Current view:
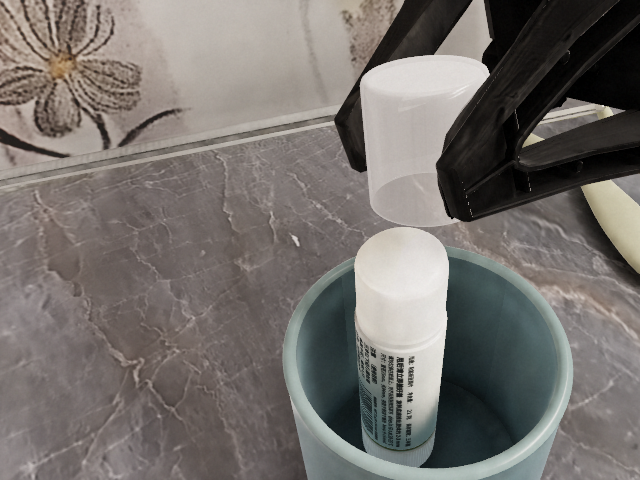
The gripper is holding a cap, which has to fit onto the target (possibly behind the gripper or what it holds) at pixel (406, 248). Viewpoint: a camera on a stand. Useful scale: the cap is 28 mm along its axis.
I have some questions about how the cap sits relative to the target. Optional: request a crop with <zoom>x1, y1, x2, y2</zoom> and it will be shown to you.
<zoom>230, 0, 590, 360</zoom>
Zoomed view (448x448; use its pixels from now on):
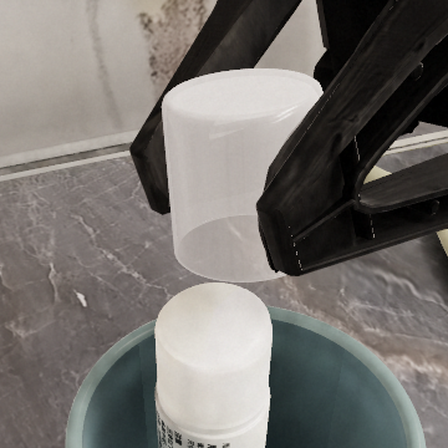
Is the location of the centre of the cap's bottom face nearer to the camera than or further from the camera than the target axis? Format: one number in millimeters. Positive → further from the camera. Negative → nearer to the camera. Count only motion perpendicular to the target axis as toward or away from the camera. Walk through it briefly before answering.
Lower end at (246,245), target at (219,308)
Gap along the axis ≈ 17.7 mm
Pushed straight on, it lands at (243,315)
Its miss has a component of 5.7 px nearer to the camera
Scale that way ≈ 3.65 px/mm
Offset = 5.7 / 3.65 = 1.6 mm
Final answer: -1.6
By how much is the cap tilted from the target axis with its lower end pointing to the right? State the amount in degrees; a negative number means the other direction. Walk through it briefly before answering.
Lower end at (246,245)
20 mm back along its center line: (242,137)
If it were straight, that would be at (250,149)
The difference has a component of 8.2 px to the left
At about 6.31 px/mm, that's 8.2 / 6.31 = 1.3 mm
Its tail end leans asin(1.3 / 20) = 4° that way, so its lower end points to the right
Final answer: 4
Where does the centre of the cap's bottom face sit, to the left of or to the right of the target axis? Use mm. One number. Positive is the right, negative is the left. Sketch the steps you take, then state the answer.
Lower end at (246,245), target at (219,308)
Gap along the axis ≈ 17.7 mm
Pushed straight on, it lands at (243,315)
Its miss has a component of 23.6 px to the right
Scale that way ≈ 5.2 px/mm
Offset = 23.6 / 5.2 = 4.5 mm
Final answer: 4.5
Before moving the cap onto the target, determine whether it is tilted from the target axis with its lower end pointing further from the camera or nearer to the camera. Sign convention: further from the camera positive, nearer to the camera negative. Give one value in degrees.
-12
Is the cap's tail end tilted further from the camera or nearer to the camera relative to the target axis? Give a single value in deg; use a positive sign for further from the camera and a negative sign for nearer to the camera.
12
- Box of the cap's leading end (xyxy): [174, 213, 320, 282]
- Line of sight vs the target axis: 45 deg
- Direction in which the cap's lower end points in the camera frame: [0.13, 0.84, 0.52]
